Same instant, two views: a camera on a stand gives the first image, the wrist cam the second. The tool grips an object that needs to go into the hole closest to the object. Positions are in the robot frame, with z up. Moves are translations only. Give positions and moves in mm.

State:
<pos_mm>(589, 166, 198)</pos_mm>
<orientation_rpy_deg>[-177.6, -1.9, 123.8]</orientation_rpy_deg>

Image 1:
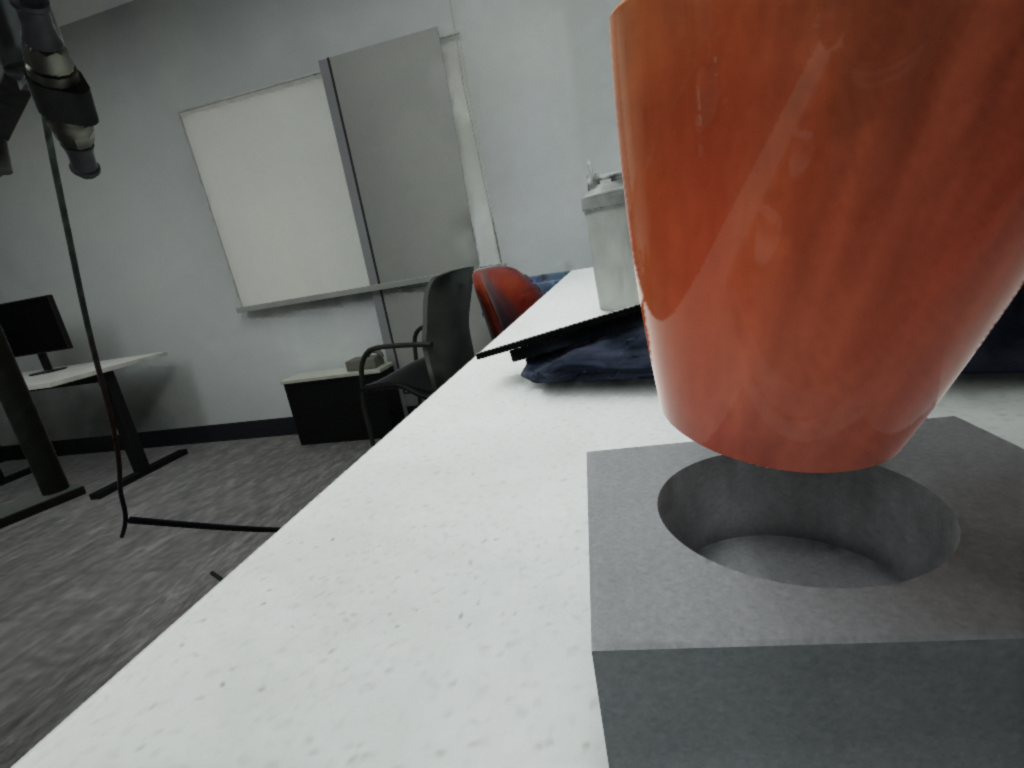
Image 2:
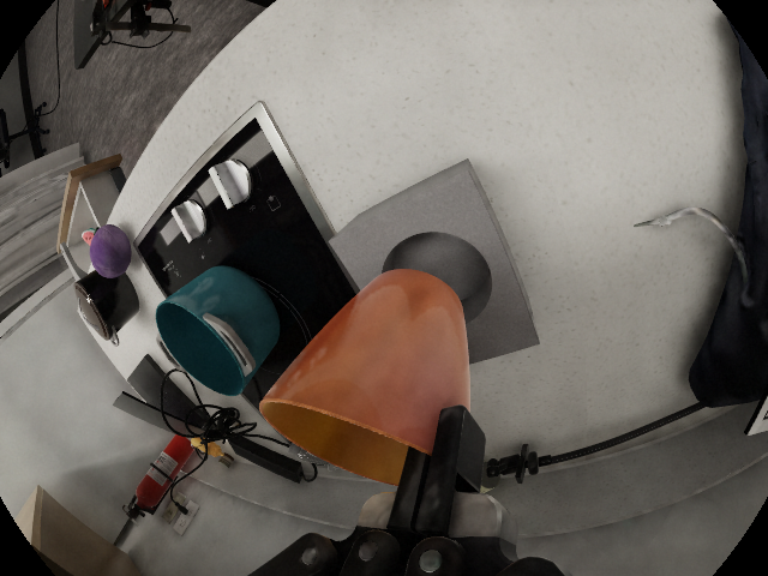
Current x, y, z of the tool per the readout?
(589, 166, 198)
